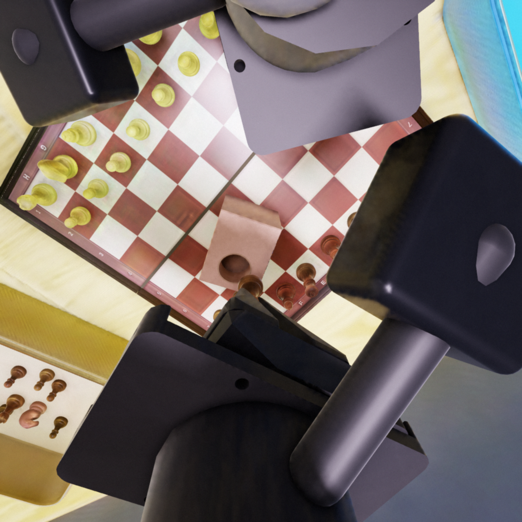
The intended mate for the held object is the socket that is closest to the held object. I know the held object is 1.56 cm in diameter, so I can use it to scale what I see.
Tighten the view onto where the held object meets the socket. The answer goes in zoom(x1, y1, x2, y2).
zoom(170, 230, 290, 350)
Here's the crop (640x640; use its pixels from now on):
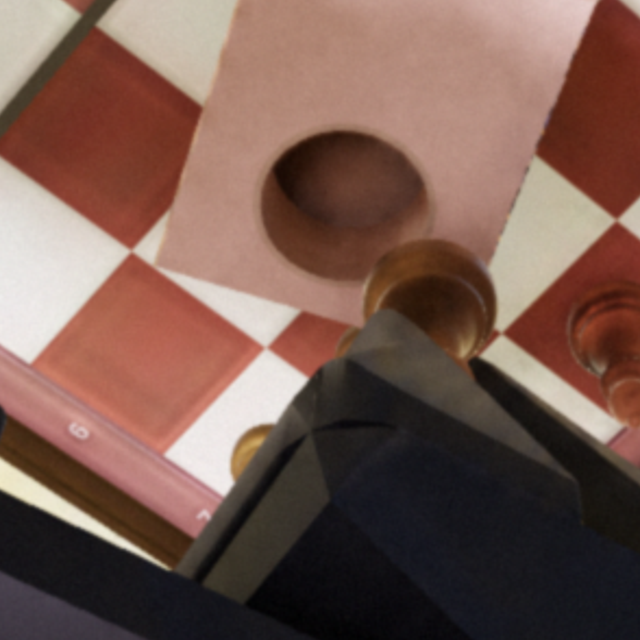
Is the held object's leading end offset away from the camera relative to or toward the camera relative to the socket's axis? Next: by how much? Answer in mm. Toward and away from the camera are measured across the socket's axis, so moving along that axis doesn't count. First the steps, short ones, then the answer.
Leading end at (429, 296), socket at (344, 207)
Gap along the axis ≈ 15.4 mm
Pushed straight in, it lands at (430, 235)
Its miss has a component of 22.0 px away from the camera
Scale that way ≈ 7.24 px/mm
Offset = 22.0 / 7.24 = 3.0 mm
Final answer: away, 3.0 mm
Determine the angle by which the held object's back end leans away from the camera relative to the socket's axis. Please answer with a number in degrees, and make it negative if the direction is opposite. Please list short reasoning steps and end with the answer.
If it were straight, the held object would be seen about 29° from end-on
It's seen about 29° from end-on
Its back end leans 29 - 29 = 0°
Final answer: 0
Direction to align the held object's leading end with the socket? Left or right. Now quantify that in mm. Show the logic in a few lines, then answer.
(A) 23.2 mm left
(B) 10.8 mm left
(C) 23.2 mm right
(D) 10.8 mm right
Leading end at (429, 296), socket at (344, 207)
Gap along the axis ≈ 15.4 mm
Pushed straight in, it lands at (430, 235)
Its miss has a component of 88.1 px right
Scale that way ≈ 8.12 px/mm
Offset = 88.1 / 8.12 = 10.8 mm
Final answer: B
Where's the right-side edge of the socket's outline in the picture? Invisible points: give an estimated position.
(428, 213)
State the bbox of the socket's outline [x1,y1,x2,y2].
[260, 130, 428, 280]
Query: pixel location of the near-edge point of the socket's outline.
(349, 130)
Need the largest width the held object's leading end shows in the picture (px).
134 px
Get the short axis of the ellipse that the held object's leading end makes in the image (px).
116 px
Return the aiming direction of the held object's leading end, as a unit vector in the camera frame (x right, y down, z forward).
[-0.04, -0.42, 0.91]
